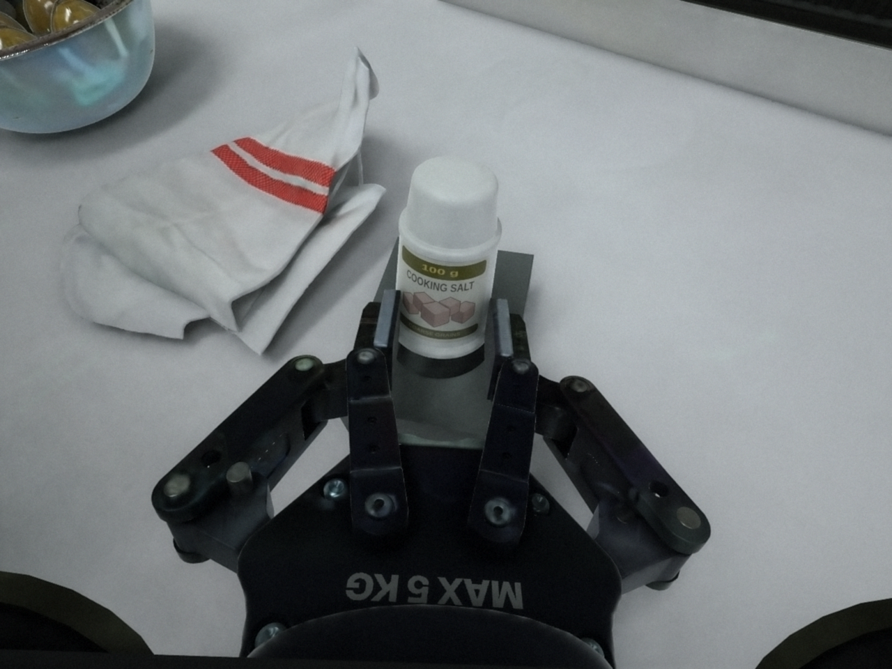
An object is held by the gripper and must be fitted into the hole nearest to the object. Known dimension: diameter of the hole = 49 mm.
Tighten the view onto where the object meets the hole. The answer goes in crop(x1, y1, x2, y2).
crop(230, 40, 610, 420)
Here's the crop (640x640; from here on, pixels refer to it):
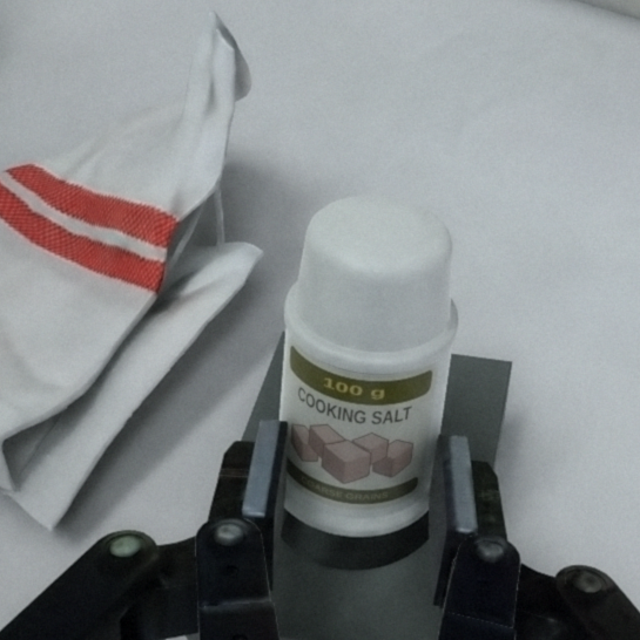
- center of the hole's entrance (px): (357, 489)
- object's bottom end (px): (354, 472)
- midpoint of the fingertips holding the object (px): (357, 460)
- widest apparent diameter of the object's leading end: 172 px
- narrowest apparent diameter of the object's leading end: 122 px
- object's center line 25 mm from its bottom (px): (362, 399)
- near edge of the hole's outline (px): (366, 570)
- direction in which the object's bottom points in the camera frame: [-0.08, 0.68, 0.73]
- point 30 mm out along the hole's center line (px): (350, 420)
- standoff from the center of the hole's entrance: 9 mm
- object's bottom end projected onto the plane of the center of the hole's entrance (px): (356, 491)
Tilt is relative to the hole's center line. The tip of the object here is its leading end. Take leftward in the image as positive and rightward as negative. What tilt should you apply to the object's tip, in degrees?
-8.6°
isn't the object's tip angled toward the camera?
yes
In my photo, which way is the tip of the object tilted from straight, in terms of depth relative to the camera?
Toward the camera
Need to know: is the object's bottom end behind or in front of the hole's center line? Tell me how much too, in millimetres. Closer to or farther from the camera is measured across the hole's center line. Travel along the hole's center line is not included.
0 mm
